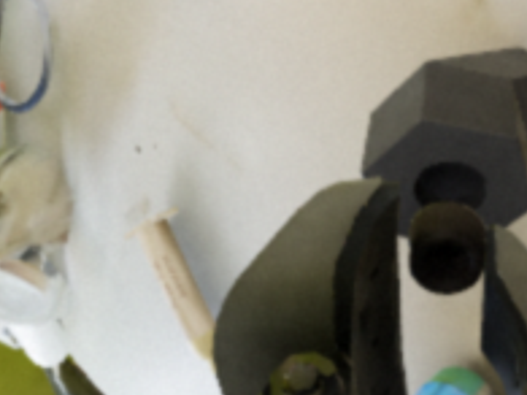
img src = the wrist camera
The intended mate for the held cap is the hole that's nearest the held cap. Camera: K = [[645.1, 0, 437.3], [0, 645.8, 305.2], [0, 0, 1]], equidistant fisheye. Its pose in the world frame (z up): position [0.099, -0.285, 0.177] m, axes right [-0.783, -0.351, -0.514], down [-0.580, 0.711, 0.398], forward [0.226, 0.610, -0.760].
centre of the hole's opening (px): (450, 190)
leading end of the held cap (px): (447, 234)
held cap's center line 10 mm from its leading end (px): (446, 262)
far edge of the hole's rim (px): (449, 216)
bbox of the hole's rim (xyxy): [414, 162, 486, 216]
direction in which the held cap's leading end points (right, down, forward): [0.03, -0.63, 0.78]
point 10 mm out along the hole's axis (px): (449, 220)
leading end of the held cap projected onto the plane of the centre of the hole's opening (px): (448, 179)
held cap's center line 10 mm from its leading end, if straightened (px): (446, 270)
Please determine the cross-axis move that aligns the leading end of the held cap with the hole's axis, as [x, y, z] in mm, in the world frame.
[-1.1, 2.9, -1.5]
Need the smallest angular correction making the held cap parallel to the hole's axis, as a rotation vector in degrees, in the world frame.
[-10, -4, -6]
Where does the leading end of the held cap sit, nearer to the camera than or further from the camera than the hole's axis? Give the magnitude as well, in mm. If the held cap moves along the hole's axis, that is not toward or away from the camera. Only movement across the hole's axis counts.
nearer, 3.4 mm
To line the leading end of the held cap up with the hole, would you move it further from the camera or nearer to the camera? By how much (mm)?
further, 3.4 mm
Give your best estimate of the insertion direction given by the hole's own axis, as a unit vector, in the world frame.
[0.57, -0.19, -0.80]
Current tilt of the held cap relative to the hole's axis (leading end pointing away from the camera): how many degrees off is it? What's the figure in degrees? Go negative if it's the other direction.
13
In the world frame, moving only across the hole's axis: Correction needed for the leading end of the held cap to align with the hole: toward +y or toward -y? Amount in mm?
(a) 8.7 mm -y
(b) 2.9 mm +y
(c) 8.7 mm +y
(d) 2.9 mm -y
b
